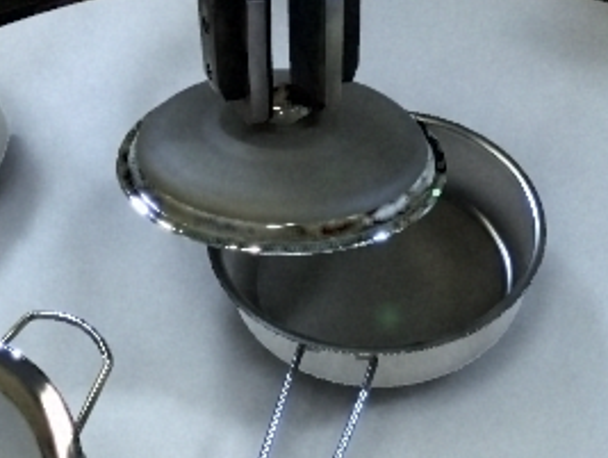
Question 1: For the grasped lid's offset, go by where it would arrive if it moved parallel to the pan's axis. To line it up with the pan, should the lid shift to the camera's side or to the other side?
the camera's side
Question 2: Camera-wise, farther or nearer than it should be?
Farther
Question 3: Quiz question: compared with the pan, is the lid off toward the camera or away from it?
Away from it
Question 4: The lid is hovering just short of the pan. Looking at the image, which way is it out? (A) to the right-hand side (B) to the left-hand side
B
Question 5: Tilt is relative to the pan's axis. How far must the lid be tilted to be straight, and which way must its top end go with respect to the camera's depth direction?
9 degrees, top end toward the camera
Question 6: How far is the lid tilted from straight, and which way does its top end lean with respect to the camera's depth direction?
9 degrees, top end away from the camera
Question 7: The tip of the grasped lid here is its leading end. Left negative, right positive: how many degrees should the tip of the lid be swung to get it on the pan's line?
9°
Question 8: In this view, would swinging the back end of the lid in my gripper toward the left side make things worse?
No
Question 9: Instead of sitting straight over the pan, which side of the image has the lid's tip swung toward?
Left
